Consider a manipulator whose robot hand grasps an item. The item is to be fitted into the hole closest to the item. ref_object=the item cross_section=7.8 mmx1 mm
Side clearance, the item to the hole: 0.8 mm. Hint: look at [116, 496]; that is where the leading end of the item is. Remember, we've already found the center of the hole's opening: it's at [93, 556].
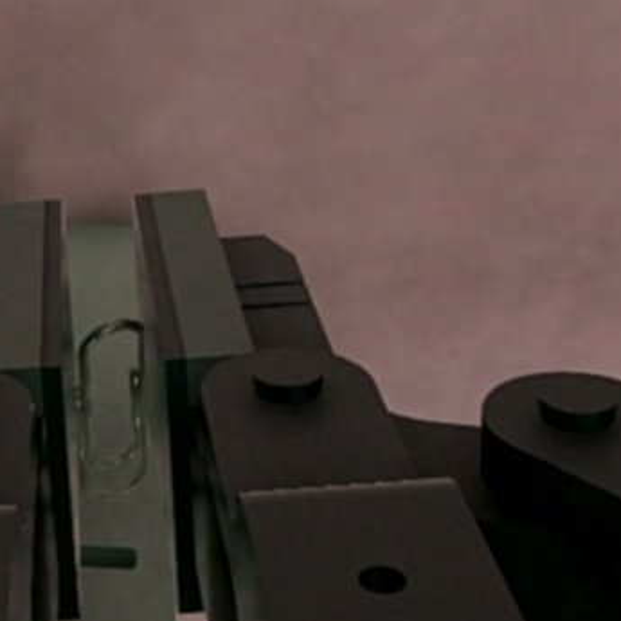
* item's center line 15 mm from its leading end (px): [112, 410]
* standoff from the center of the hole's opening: 1.04 cm
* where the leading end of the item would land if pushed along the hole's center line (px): [118, 553]
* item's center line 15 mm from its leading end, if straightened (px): [114, 403]
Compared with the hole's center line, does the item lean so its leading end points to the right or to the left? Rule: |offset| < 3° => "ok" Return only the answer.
ok
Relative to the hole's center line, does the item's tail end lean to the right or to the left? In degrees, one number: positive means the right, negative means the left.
-1
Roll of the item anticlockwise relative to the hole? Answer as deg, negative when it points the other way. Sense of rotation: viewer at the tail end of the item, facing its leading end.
25
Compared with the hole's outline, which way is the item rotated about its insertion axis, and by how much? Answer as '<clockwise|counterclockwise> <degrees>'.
counterclockwise 25
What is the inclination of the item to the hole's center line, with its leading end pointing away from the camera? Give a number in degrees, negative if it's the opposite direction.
3
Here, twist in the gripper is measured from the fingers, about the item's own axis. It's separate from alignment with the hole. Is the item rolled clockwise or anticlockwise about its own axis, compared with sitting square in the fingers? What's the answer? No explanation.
anticlockwise
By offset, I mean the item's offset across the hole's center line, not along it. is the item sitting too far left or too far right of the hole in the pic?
too far right
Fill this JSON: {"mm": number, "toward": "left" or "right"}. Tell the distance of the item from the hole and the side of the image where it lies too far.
{"mm": 2.6, "toward": "right"}
